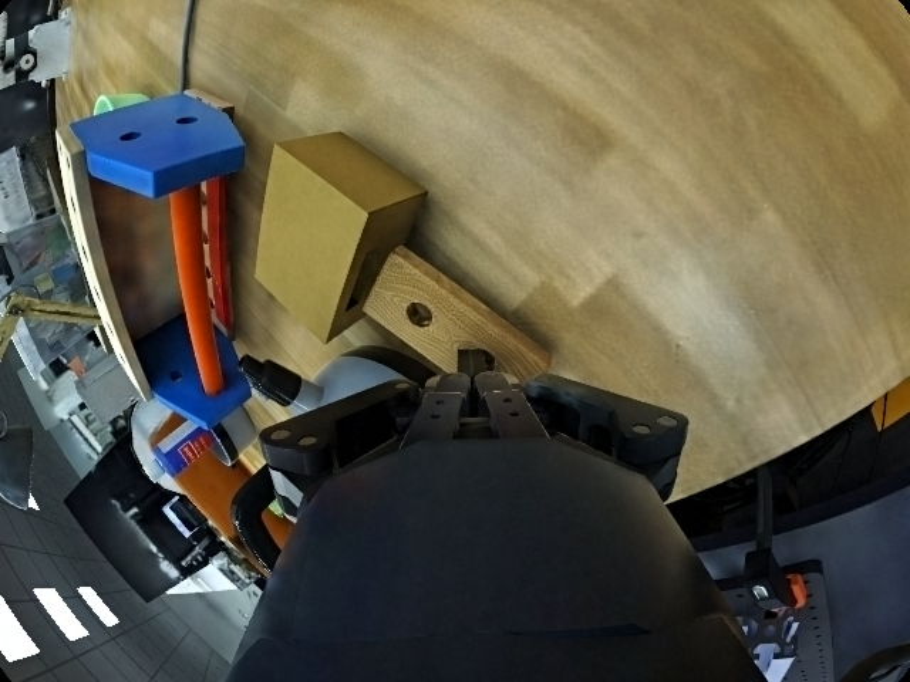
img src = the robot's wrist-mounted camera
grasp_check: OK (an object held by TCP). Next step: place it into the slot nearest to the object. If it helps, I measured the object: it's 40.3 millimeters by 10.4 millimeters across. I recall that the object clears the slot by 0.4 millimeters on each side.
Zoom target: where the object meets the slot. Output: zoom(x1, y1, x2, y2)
zoom(310, 130, 620, 440)
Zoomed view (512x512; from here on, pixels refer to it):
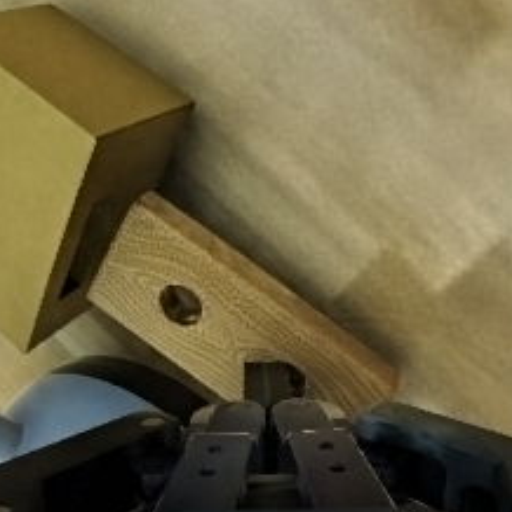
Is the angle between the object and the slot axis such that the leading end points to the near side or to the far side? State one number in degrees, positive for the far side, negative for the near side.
-7.3
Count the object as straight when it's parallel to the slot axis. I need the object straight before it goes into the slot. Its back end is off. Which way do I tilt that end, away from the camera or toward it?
Toward the camera.
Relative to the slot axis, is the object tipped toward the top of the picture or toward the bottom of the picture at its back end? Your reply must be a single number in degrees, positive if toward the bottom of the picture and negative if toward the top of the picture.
-4.1
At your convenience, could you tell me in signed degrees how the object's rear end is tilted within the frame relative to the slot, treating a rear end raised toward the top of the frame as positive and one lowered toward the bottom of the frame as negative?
+4.1°
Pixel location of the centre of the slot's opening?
(86, 248)
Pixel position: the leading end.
(115, 244)
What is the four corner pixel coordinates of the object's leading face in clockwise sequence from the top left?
(132, 200), (150, 187), (101, 281), (84, 297)
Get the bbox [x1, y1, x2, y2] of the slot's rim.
[57, 189, 119, 301]
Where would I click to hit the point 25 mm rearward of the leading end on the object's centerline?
(183, 294)
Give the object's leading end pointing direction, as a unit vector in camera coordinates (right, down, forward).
[-0.81, -0.59, -0.05]
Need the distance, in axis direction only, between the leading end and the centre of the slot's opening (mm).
6
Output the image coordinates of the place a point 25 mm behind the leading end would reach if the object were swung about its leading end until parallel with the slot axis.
(178, 297)
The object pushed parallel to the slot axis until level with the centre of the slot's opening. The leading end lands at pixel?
(100, 232)
